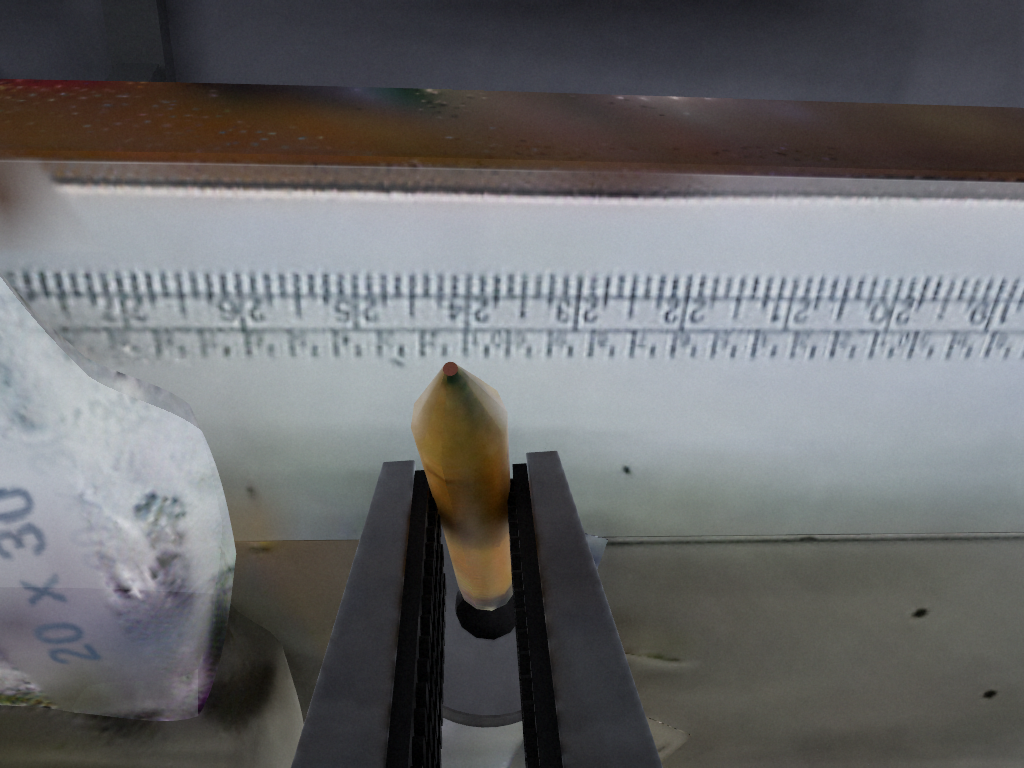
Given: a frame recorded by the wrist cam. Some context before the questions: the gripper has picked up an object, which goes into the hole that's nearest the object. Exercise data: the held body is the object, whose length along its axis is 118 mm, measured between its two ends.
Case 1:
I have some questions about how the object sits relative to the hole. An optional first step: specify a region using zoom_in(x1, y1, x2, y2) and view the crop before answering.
zoom_in(390, 530, 580, 720)
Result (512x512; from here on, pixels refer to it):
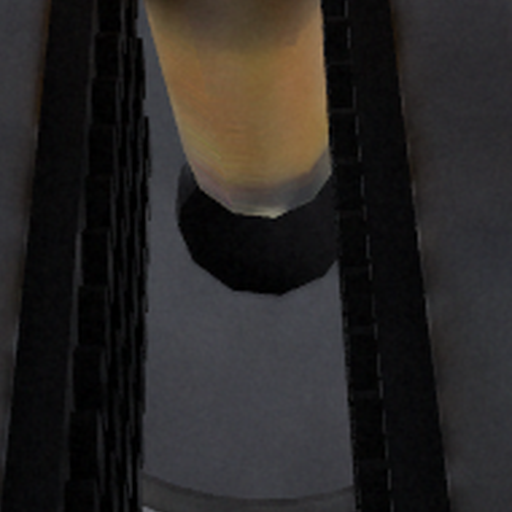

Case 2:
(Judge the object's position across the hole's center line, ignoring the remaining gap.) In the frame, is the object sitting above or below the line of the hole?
Below

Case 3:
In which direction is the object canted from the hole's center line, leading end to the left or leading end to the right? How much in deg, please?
Right, 3 deg

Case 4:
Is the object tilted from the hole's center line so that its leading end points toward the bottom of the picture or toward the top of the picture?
Up

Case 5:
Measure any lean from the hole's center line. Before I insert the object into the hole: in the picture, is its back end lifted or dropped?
Dropped
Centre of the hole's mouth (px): (266, 203)
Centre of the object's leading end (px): (262, 140)
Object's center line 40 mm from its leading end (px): (243, 28)
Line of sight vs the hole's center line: 12 deg
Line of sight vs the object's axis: 10 deg
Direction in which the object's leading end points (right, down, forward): [0.01, 0.35, 0.94]

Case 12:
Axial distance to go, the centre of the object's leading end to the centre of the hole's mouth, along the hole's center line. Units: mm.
Can't tell exactly when looking along the axis: probably 30 to 56 mm. A side view would help.
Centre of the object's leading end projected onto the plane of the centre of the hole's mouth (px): (252, 234)
